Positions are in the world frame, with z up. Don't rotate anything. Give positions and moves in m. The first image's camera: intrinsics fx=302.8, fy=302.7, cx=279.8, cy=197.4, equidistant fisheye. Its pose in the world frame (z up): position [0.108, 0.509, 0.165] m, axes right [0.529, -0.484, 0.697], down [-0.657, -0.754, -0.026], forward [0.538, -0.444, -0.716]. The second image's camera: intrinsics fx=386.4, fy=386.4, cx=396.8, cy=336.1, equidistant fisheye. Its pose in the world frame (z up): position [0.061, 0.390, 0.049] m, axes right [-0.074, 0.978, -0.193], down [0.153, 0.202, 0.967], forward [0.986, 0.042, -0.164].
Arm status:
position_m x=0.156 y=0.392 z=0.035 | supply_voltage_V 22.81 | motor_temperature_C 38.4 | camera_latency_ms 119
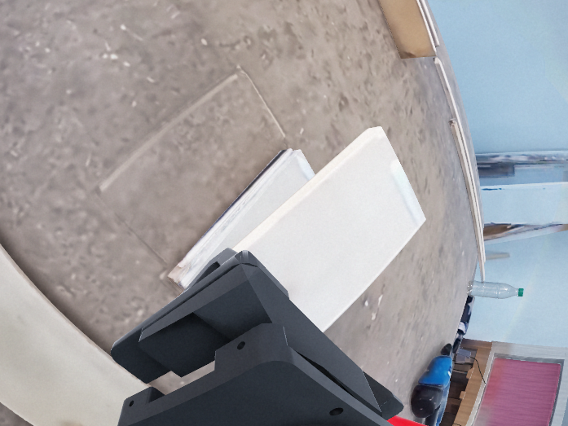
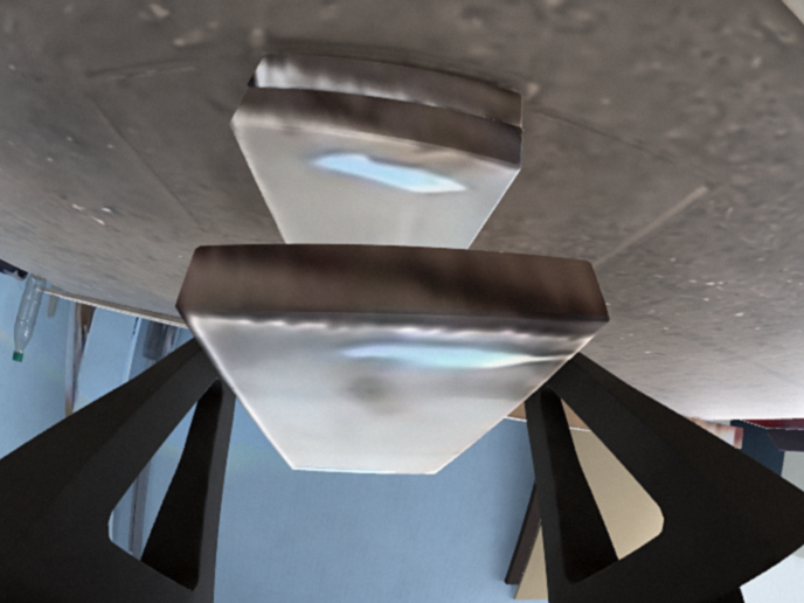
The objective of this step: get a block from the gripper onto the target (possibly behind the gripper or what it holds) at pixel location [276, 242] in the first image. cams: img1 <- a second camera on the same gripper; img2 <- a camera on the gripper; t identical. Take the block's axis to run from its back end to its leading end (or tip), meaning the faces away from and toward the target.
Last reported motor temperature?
38.4 C
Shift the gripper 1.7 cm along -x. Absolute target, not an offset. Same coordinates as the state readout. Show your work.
Now at x=0.156 y=0.392 z=0.035
Move by x=-0.017 y=0.000 z=0.000
x: 0.156 - 0.017 = 0.139
y: 0.392 + 0.000 = 0.392
z: 0.035 + 0.000 = 0.035
=> x=0.139 y=0.392 z=0.035
